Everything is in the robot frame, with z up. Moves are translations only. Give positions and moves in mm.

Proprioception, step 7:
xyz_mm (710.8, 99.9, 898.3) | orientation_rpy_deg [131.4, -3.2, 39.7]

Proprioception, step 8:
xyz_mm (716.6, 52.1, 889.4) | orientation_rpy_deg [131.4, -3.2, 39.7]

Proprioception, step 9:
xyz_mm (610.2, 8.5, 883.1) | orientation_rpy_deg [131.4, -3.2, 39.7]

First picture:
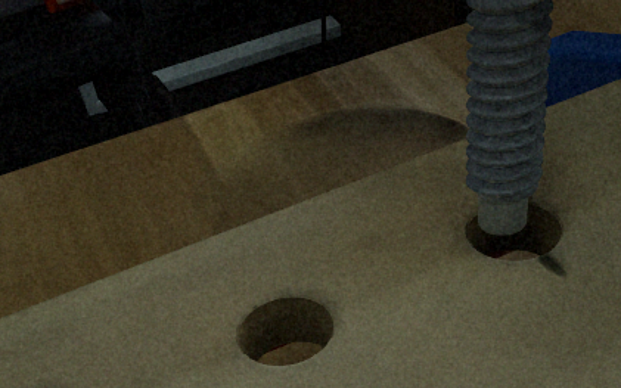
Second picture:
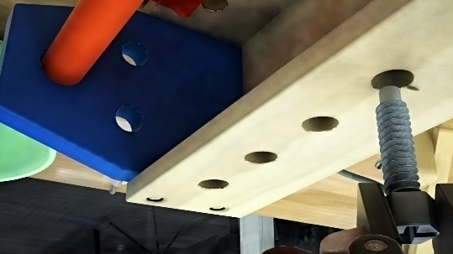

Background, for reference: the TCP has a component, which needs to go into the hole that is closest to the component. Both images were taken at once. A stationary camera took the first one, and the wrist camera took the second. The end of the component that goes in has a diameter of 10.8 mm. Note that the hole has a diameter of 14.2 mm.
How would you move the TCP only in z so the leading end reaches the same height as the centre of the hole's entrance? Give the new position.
(610.2, 8.5, 880.5)
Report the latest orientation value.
[131.4, -3.2, 39.7]
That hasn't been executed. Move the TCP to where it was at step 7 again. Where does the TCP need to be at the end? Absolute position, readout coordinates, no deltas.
(710.8, 99.9, 898.3)
